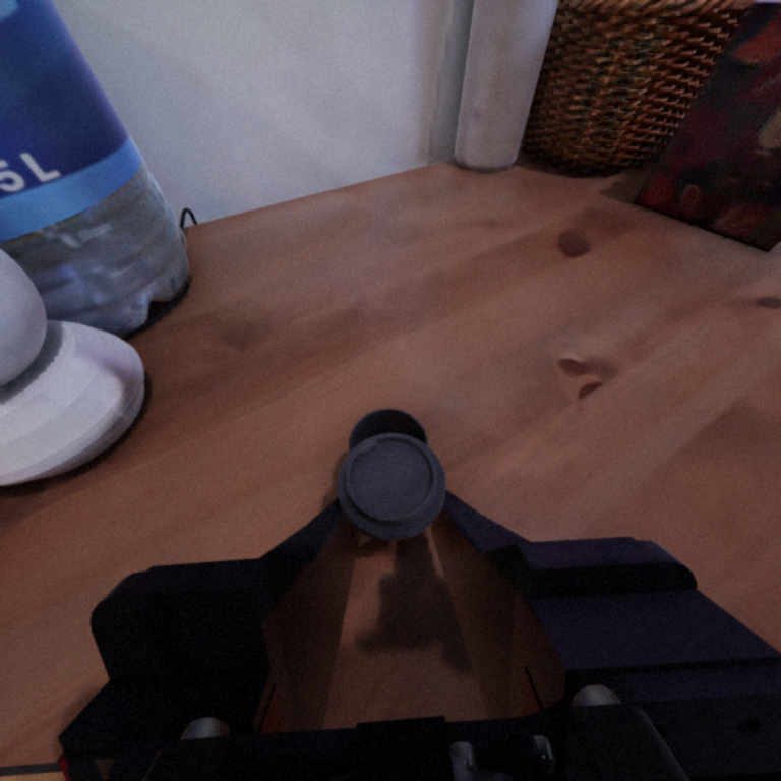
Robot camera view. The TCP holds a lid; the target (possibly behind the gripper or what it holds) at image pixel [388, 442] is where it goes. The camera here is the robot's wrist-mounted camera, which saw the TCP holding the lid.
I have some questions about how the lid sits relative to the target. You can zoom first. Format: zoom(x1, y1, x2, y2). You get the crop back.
zoom(220, 340, 580, 700)
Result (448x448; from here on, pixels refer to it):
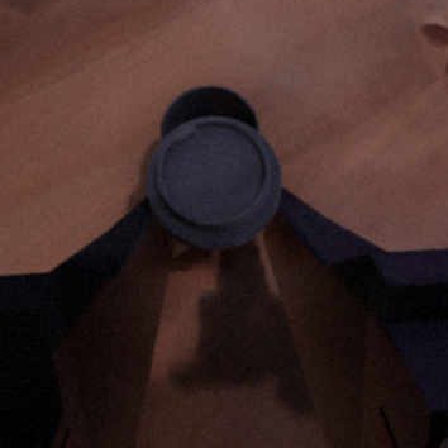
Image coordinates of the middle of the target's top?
[209, 127]
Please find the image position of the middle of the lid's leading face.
[214, 178]
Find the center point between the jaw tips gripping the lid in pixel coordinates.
[215, 191]
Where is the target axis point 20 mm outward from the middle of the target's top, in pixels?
[208, 95]
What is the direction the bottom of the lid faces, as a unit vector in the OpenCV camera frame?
[0.03, 0.63, 0.77]
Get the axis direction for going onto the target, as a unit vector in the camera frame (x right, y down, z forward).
[0.02, 0.56, 0.83]
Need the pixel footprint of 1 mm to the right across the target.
3.2
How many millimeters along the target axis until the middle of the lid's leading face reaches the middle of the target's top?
5.1 mm
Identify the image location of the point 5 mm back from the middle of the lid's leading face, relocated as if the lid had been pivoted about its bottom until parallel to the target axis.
[213, 172]
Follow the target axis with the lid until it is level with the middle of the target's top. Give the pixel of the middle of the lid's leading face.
[214, 184]
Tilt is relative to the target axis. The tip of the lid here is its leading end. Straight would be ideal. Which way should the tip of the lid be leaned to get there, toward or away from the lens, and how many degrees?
Away from the lens, 5°
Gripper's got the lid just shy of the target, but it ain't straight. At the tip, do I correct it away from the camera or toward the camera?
Away
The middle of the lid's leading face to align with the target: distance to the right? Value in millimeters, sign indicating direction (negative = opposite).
-0.5
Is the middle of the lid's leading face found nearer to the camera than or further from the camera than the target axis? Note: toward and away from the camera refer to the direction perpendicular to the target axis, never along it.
nearer
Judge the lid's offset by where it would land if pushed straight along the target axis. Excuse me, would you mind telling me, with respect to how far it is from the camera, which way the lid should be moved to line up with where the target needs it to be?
Farther from the camera
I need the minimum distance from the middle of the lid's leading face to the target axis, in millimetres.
17.6 mm
